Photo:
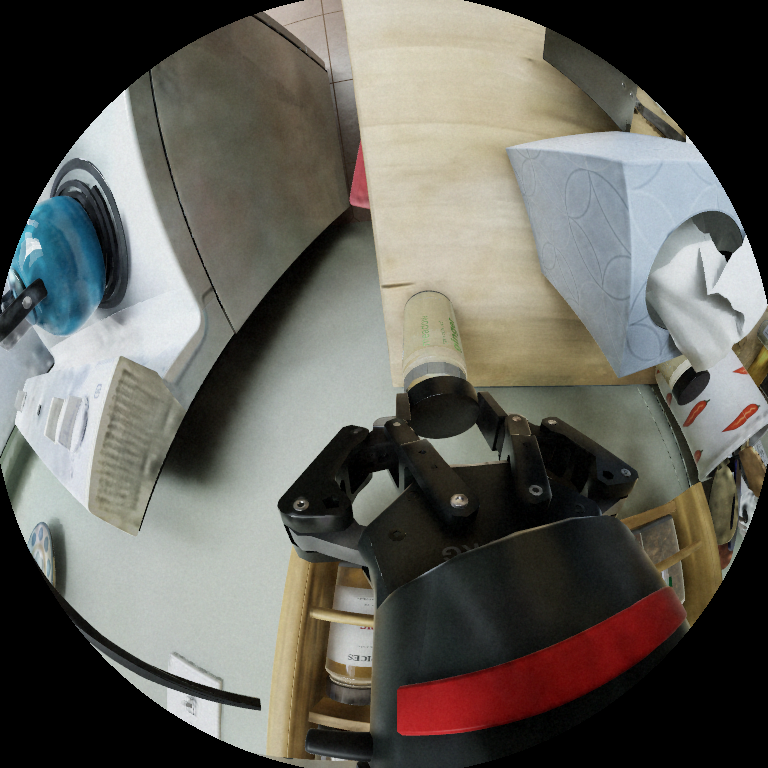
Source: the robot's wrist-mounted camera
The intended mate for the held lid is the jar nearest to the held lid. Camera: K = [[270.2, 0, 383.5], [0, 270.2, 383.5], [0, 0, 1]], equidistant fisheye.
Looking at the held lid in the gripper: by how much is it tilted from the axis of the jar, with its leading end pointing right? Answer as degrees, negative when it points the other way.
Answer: -4.2
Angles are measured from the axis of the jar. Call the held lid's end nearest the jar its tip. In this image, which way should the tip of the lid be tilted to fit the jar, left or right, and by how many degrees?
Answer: Right, 4.2 degrees
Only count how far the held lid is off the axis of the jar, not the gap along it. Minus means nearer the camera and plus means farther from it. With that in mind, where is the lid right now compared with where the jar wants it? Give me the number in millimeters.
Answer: +3 mm
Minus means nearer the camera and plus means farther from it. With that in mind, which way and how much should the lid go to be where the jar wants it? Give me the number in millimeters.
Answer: -3 mm
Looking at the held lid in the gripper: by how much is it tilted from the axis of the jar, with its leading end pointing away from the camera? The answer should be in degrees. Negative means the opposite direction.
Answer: 0.8
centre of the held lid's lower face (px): [440, 401]
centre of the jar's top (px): [435, 394]
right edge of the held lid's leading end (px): [476, 397]
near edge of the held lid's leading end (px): [438, 375]
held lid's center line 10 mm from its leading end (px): [442, 413]
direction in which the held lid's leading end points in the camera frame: [0.01, -0.72, 0.69]
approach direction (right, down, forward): [0.08, -0.74, 0.67]
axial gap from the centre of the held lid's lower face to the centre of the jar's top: 4 mm
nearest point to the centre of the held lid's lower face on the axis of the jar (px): [436, 399]
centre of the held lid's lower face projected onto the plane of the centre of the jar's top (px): [440, 396]
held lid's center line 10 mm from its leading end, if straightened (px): [441, 414]
